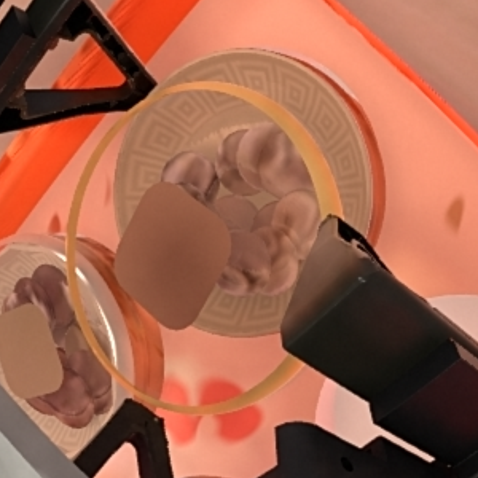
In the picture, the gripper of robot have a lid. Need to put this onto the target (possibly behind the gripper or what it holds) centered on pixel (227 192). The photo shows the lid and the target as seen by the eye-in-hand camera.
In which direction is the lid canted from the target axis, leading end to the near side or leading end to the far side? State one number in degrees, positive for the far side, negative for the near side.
-5

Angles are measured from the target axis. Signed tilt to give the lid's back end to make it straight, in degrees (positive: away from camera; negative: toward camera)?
-5°

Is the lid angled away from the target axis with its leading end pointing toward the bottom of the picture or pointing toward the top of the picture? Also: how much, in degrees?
6 deg down

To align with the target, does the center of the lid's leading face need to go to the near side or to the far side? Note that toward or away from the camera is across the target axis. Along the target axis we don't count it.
Near side

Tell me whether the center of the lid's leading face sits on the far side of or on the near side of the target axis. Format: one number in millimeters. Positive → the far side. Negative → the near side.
+3.9

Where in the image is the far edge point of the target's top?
[113, 200]

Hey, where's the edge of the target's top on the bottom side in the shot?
[235, 337]

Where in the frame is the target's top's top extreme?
[221, 49]

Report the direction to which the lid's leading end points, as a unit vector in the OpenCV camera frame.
[0.52, 0.18, 0.84]

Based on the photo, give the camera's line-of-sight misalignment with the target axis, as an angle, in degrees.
28

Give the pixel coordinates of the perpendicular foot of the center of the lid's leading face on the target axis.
[206, 191]

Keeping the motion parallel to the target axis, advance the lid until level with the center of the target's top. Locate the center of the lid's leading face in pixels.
[221, 245]
